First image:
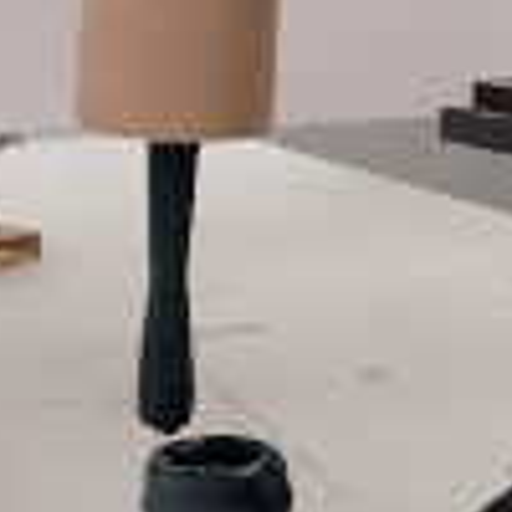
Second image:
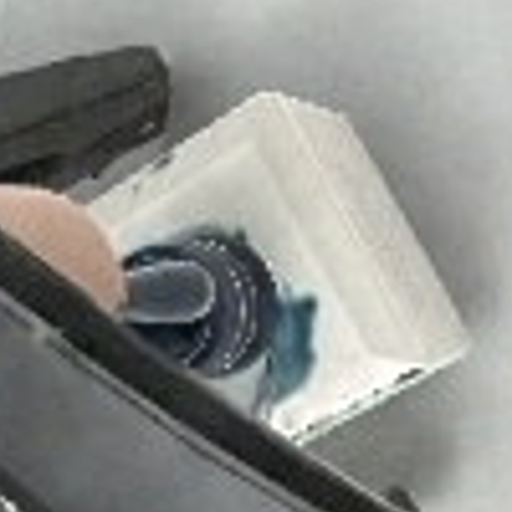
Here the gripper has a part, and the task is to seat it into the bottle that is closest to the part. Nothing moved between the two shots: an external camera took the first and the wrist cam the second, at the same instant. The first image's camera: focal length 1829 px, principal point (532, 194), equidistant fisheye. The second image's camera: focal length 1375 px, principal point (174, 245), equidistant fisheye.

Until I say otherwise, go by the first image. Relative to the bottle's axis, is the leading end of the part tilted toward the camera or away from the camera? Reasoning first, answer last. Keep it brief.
If it were straight, the part would be seen about 74° from end-on
It's seen about 70° from end-on
Its rear end leans 74 - 70 = 4° toward the camera, so its leading end points away from the camera
=> away
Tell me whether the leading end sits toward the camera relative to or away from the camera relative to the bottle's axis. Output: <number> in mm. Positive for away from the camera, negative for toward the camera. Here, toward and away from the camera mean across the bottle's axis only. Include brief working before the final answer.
The first image: leading end at (164, 430), bottle at (214, 453)
The second image: leading end at (196, 289), bottle at (156, 312)
Let g be the gap along the axis, d the offset away from the first image's camera, and s the offset to the right in the first image
s ≈ -3.9 mm
In the first image it looks 1.9 mm out along the axis: 0.96 g + 0.28 d = 1.9
In the second image it looks -3.5 mm out along the axis: 0.39 g - 0.69 d + 0.61 s = -3.5
Solving: g = 1.3 mm, d = 2.4 mm
=> +2.4
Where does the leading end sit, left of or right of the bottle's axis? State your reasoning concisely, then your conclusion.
Leading end at (164, 430), bottle at (214, 453)
Gap along the axis ≈ 1.3 mm
Pushed straight in, it lands at (164, 446)
Its miss has a component of 49.1 px left
Scale that way ≈ 12.53 px/mm
Offset = 49.1 / 12.53 = 3.9 mm
=> left
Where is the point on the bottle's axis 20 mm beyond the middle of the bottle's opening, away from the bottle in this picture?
(206, 202)
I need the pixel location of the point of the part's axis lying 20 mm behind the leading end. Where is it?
(171, 186)
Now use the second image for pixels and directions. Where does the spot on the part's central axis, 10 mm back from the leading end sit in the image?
(136, 295)
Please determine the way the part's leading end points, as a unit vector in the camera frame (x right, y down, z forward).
[0.46, -0.01, 0.89]
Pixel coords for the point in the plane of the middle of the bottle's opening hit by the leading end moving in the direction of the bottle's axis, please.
(202, 289)
